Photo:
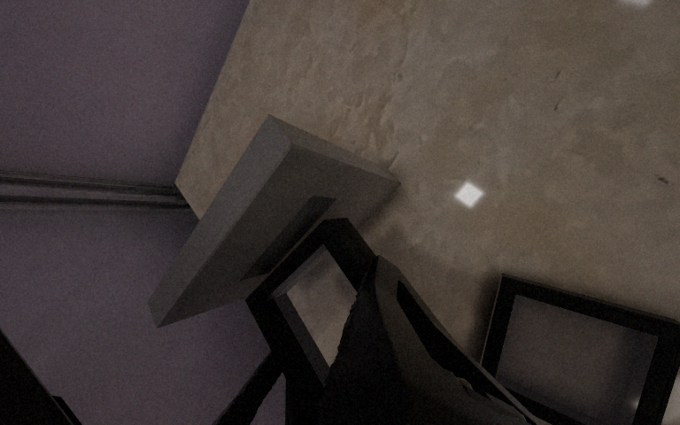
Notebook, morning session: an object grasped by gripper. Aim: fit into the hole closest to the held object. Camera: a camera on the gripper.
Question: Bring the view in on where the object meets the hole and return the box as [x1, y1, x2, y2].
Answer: [180, 140, 400, 360]
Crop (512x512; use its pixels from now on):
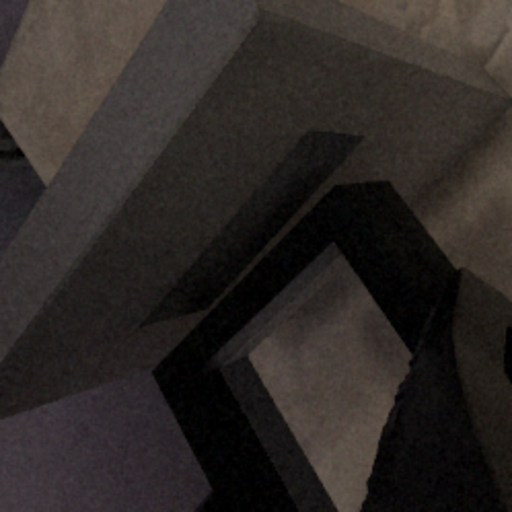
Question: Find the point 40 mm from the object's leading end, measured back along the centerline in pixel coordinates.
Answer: [364, 435]
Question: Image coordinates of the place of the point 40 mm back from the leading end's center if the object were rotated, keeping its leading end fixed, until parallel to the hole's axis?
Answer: [364, 436]
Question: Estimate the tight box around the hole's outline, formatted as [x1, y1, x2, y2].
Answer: [137, 129, 366, 328]
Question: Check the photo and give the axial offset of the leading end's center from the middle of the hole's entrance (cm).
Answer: 1.23 cm
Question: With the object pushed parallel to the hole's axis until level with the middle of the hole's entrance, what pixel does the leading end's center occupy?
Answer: [238, 235]
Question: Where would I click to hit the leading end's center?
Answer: [265, 278]
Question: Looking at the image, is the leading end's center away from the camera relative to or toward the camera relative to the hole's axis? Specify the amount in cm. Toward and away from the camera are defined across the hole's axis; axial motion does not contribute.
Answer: toward, 0.27 cm
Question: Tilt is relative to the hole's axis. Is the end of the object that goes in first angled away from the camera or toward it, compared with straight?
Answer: toward
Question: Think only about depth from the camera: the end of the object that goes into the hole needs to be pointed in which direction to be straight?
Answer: Away from the camera
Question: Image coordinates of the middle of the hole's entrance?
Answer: [248, 234]
